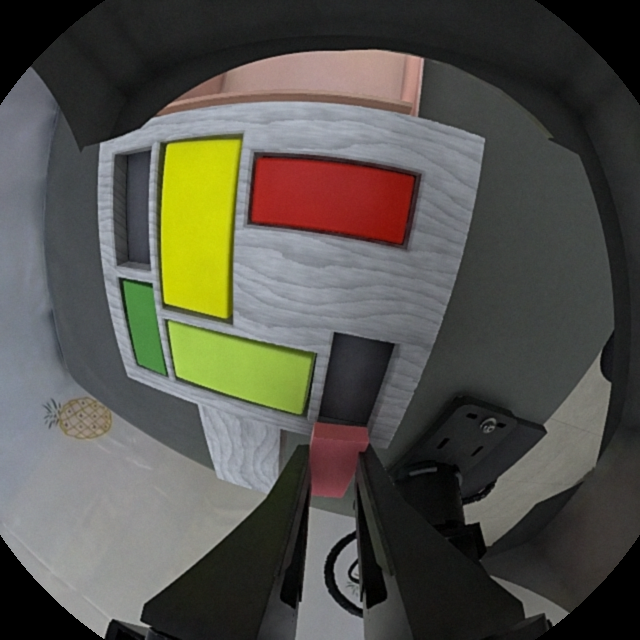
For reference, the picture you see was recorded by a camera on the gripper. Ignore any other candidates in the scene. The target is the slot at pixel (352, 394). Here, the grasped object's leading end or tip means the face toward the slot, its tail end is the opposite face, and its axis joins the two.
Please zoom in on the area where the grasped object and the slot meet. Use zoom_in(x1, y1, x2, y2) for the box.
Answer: zoom_in(200, 240, 460, 500)
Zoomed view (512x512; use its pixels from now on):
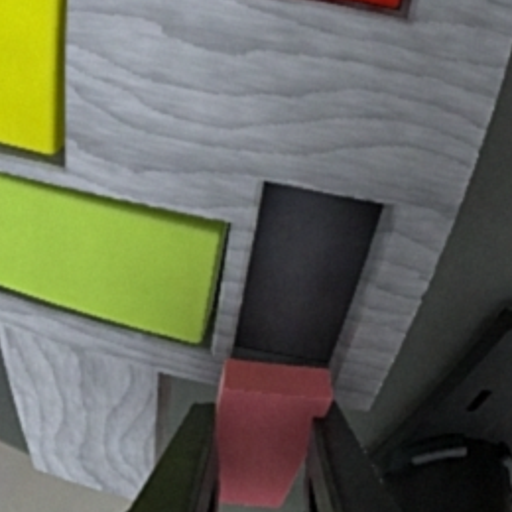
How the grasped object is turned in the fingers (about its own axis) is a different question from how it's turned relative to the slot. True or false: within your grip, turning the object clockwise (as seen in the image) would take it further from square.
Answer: True
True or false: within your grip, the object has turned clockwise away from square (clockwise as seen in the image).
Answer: True
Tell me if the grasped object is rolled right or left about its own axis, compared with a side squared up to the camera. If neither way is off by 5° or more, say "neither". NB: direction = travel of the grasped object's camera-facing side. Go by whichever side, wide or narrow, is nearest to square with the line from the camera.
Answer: Right
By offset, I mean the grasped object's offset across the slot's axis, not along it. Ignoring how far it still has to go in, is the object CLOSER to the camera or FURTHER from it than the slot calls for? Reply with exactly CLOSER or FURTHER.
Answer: FURTHER
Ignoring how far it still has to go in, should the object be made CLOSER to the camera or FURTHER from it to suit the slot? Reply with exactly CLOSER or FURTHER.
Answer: CLOSER
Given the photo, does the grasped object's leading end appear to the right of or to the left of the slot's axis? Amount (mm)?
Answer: 5.0 mm left
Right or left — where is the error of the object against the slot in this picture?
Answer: Left
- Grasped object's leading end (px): [257, 429]
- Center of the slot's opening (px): [300, 303]
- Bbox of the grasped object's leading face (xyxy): [199, 356, 330, 481]
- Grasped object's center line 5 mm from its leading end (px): [256, 449]
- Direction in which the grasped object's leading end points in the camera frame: [0.03, -0.43, 0.90]
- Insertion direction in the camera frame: [0.16, -0.43, 0.89]
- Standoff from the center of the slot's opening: 7.5 mm
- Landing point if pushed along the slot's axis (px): [261, 401]
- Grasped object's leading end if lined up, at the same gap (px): [298, 332]
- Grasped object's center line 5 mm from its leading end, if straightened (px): [253, 449]
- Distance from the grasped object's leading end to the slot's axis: 30.5 mm
